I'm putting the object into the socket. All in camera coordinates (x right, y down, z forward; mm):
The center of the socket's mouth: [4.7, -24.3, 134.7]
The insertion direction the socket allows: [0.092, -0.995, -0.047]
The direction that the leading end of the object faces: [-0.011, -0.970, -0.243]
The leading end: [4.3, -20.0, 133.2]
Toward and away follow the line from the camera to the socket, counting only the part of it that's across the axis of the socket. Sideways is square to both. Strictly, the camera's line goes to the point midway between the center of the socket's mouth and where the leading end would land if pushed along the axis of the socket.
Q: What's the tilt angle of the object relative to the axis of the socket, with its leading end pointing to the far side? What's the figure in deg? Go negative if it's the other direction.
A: -12

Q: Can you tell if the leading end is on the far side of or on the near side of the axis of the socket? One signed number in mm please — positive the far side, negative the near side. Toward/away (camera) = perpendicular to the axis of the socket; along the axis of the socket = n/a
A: -2

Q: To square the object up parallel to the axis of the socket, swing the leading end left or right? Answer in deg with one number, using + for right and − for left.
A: 6
